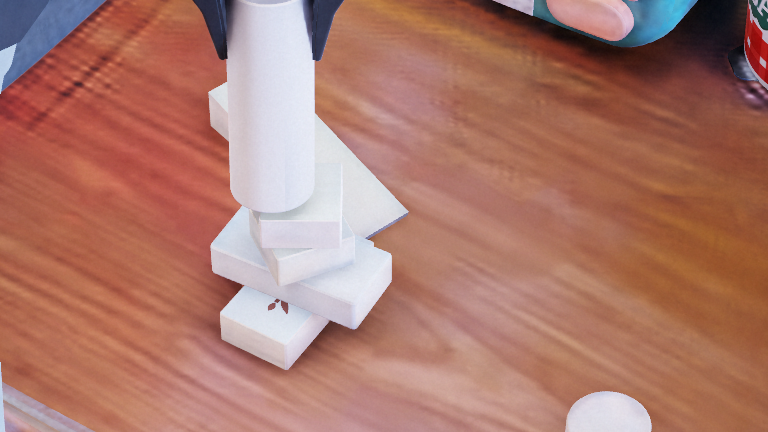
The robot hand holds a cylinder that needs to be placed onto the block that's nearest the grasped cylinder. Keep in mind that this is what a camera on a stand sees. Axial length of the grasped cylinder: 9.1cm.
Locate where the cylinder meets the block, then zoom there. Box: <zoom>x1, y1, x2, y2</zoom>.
<zoom>120, 0, 420, 300</zoom>
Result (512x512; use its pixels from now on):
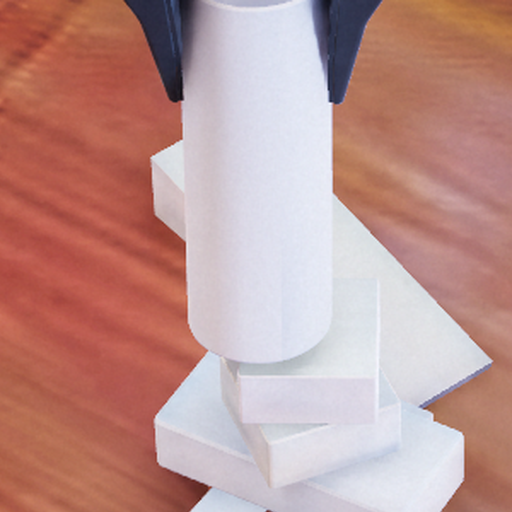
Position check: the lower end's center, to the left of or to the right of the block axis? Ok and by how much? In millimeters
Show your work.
Lower end at (260, 319), block at (309, 326)
Gap along the axis ≈ 2.9 mm
Pushed straight on, it lands at (260, 328)
Its miss has a component of 48.5 px left
Scale that way ≈ 4.75 px/mm
Offset = 48.5 / 4.75 = 10.2 mm
So: 10.2 mm left
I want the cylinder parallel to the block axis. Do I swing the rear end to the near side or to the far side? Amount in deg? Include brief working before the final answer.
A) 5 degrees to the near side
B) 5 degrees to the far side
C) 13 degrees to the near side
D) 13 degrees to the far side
Lower end at (260, 319)
50 mm back along its center line: (253, 129)
If it were straight, that would be at (252, 143)
The difference has a component of 14.8 px to the far side
At about 3.35 px/mm, that's 14.8 / 3.35 = 4.4 mm
Its rear end leans asin(4.4 / 50) = 5° that way, so its lower end points to the near side
So: A
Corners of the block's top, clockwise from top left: (242, 276), (379, 276), (377, 377), (236, 376)
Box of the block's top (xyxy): [236, 276, 379, 377]
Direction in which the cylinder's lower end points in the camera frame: [0.00, 0.76, 0.65]
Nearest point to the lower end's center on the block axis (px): (308, 316)
